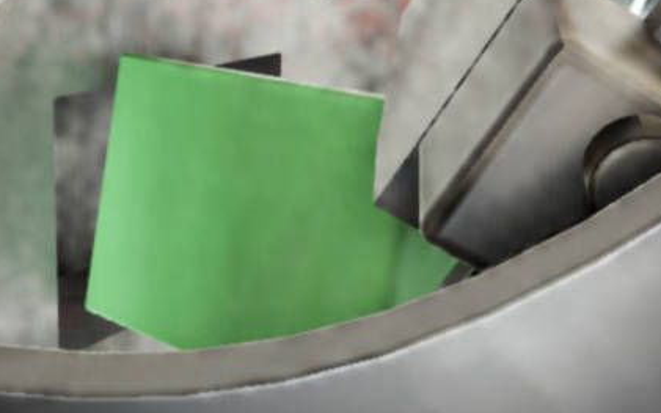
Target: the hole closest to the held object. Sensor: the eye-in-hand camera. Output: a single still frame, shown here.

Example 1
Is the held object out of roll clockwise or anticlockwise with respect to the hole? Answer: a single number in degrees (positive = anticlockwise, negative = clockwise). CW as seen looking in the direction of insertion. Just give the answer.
-12

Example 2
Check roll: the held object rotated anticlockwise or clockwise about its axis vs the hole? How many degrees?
Clockwise, 12°

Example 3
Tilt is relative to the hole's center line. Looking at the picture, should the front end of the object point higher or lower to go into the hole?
lower

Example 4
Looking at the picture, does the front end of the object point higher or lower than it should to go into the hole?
higher

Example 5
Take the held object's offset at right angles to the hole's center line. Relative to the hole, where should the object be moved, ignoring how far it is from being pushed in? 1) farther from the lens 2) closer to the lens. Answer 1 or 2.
2

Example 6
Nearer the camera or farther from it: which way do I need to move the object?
Nearer the camera.

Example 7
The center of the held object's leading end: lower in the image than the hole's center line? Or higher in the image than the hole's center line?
Higher

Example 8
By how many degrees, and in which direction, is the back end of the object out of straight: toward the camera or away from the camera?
15°, toward the camera
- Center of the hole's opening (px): [181, 191]
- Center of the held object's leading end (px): [245, 191]
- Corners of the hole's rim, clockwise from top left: [52, 97], [281, 52], [274, 259], [59, 360]
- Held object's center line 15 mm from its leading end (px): [342, 218]
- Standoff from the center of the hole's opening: 5.7 mm
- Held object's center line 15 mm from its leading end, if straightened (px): [365, 216]
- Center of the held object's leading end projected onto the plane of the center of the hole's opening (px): [202, 181]
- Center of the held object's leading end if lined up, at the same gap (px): [224, 200]
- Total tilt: 15°
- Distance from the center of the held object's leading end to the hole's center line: 3.9 mm
